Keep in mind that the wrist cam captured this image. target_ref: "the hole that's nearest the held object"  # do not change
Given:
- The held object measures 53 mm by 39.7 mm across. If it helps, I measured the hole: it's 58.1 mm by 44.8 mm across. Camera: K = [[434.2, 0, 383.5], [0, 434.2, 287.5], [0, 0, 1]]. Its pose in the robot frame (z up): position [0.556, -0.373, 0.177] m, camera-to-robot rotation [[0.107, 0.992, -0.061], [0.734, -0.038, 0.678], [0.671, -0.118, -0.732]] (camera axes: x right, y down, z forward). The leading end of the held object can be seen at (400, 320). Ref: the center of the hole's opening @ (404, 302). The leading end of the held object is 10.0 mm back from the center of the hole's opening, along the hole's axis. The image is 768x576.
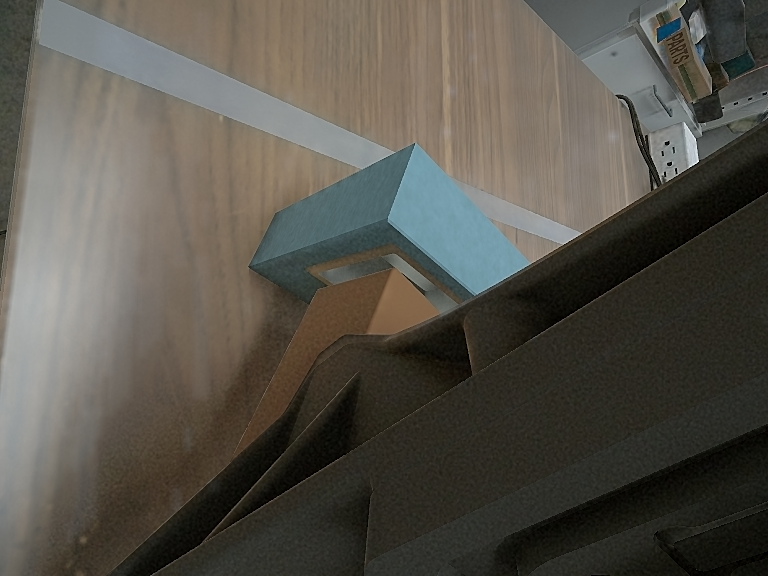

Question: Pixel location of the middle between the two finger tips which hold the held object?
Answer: (400, 399)
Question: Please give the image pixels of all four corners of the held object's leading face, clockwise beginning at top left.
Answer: (317, 287), (395, 264), (482, 354), (403, 361)
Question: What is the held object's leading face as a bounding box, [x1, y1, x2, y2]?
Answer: [317, 264, 482, 361]
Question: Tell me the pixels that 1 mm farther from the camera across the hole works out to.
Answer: 1.0
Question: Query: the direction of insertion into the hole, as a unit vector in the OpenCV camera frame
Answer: [0.30, -0.86, 0.41]
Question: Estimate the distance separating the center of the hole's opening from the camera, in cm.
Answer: 17.1 cm
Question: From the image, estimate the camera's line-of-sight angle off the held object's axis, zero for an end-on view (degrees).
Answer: 61
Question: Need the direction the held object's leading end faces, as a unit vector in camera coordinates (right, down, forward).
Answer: [0.32, -0.78, 0.54]
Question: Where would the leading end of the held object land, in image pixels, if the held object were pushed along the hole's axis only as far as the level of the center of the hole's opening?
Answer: (407, 297)
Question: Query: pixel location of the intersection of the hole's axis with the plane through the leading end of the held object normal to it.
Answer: (397, 325)
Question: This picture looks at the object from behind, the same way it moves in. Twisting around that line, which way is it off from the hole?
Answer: Clockwise.
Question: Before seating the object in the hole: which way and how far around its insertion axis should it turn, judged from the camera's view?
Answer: counterclockwise 2°
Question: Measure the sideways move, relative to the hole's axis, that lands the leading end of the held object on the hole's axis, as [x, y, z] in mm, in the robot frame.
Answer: [1.8, 2.9, -4.6]
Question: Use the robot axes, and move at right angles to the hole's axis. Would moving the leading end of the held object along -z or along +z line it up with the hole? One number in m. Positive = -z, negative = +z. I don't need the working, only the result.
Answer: 0.0046
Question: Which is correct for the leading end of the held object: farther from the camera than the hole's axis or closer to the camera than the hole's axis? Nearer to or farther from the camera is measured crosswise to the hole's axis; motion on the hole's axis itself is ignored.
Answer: Closer
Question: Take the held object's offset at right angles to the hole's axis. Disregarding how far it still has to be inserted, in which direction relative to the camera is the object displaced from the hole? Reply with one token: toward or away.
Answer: toward
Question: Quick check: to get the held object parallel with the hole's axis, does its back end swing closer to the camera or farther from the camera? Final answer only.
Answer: Farther
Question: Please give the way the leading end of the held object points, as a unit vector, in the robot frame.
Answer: [-0.77, 0.63, -0.09]
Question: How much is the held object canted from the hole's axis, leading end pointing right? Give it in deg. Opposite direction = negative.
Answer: 2
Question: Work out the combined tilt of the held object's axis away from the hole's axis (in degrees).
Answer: 9
